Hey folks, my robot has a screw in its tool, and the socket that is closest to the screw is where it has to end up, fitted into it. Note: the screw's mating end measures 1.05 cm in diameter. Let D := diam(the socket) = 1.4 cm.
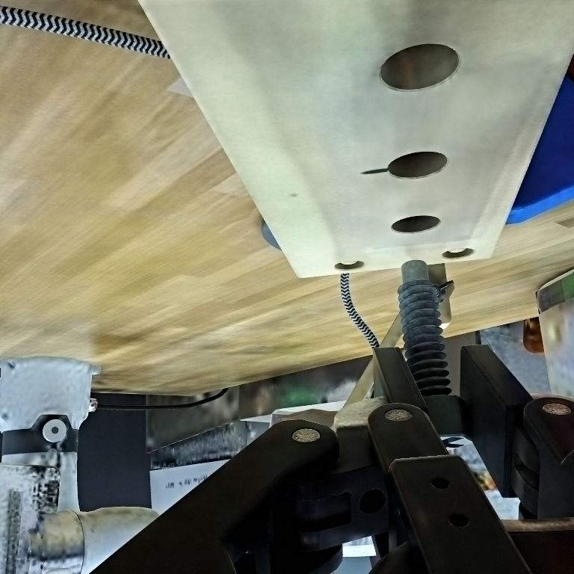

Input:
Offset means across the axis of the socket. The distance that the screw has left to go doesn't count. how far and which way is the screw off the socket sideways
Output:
2 mm left

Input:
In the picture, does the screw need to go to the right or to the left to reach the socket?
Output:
It needs to go to the right.

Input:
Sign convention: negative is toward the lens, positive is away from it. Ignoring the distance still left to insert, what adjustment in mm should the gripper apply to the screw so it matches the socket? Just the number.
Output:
3

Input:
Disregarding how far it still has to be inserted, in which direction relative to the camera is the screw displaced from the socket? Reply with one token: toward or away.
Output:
toward

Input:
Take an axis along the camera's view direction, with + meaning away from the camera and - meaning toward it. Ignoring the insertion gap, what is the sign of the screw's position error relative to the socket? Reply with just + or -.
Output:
-

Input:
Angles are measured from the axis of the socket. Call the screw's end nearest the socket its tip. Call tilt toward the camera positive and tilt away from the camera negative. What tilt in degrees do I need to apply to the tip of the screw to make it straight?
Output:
+10°

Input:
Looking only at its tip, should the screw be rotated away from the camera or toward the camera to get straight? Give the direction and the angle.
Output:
Toward the camera, 10°
